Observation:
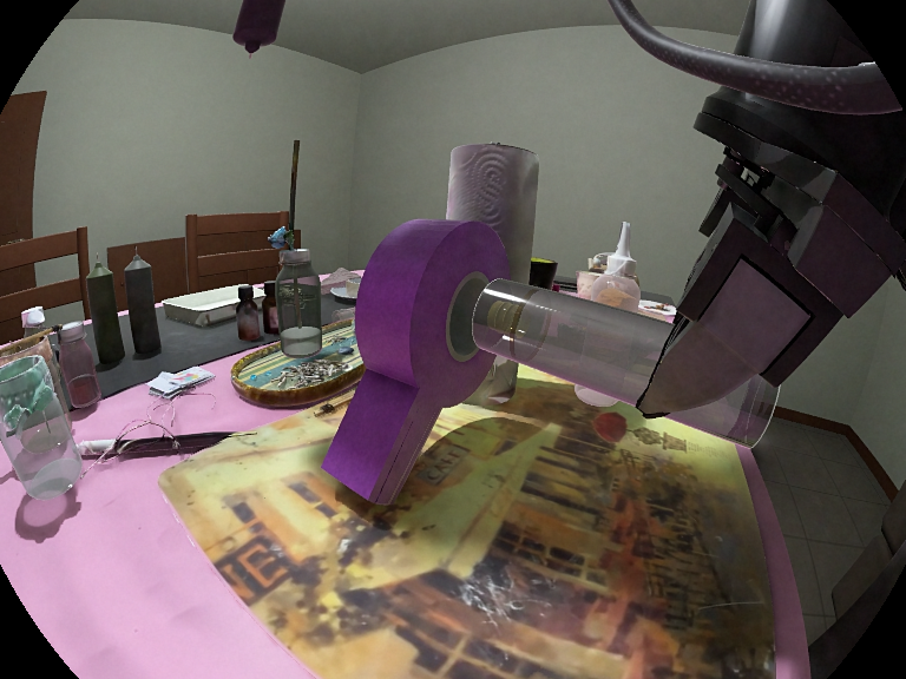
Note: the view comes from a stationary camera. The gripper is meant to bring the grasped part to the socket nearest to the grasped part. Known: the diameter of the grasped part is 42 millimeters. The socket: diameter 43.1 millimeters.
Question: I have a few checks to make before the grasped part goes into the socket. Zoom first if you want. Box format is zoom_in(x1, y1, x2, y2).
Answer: zoom_in(400, 160, 720, 480)
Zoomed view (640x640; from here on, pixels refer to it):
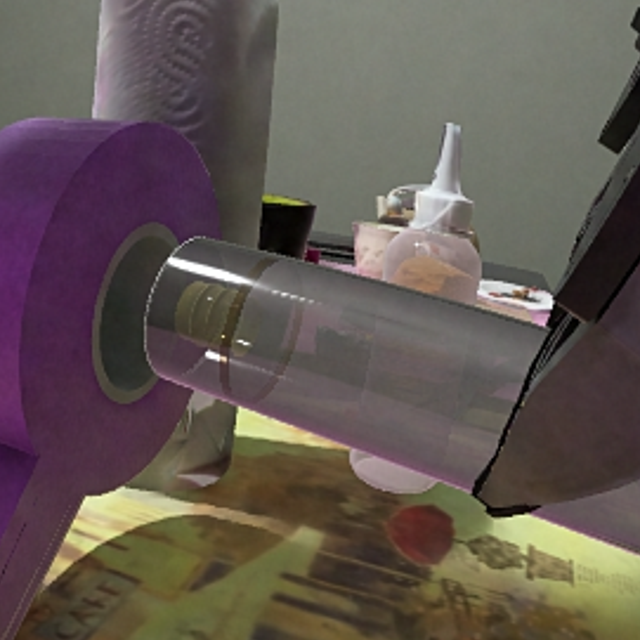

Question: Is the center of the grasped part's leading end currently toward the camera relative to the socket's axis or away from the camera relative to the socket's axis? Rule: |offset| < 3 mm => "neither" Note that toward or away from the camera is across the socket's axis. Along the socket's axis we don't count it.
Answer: away

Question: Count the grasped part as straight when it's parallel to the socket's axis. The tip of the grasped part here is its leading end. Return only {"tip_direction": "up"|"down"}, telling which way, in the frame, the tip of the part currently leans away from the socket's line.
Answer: {"tip_direction": "up"}

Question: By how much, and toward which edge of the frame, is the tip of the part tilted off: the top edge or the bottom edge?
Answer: 4° toward the top edge

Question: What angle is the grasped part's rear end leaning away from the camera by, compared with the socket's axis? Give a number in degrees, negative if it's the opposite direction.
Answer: -7

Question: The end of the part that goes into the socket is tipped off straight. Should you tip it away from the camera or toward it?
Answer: toward

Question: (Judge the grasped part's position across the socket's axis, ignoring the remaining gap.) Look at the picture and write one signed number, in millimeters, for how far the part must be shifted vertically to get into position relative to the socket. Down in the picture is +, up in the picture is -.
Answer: +4.0 mm
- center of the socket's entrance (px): (143, 314)
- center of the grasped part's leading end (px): (189, 309)
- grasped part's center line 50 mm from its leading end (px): (350, 358)
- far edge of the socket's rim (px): (177, 320)
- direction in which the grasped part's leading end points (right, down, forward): [-0.75, -0.28, 0.59]
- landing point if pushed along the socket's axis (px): (169, 305)
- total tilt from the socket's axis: 8 deg
